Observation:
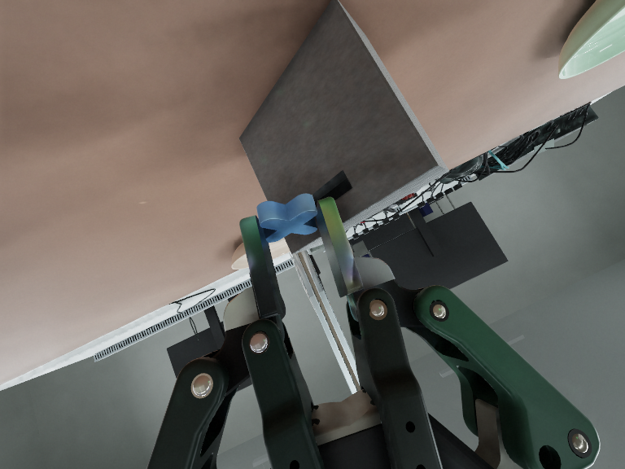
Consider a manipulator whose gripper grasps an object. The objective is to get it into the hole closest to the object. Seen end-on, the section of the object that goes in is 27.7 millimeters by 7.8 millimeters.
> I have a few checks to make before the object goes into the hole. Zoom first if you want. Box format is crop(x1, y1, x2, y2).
crop(200, 110, 380, 290)
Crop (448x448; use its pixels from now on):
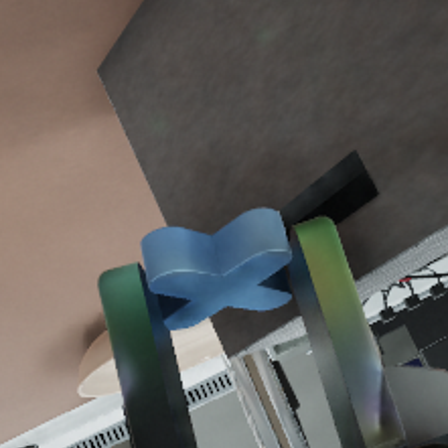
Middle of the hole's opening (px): [310, 214]
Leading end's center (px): [280, 285]
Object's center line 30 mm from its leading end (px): [146, 262]
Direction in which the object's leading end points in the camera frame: [0.68, 0.09, 0.73]
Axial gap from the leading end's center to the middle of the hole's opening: 9.5 mm
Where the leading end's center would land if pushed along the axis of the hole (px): [308, 280]
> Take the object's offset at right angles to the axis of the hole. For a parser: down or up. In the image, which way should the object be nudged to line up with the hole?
up
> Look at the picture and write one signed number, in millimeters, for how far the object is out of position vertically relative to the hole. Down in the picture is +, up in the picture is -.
+13.1 mm
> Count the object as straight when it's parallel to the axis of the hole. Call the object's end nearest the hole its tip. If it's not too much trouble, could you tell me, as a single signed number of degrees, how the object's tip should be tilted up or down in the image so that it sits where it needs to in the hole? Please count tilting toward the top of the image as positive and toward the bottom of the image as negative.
+14°
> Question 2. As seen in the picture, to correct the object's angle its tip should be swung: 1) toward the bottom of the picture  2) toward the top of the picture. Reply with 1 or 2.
2
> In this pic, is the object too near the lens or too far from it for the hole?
Too far
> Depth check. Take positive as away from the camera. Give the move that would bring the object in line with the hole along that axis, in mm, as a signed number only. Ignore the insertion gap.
-2.3
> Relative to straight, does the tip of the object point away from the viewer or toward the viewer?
toward
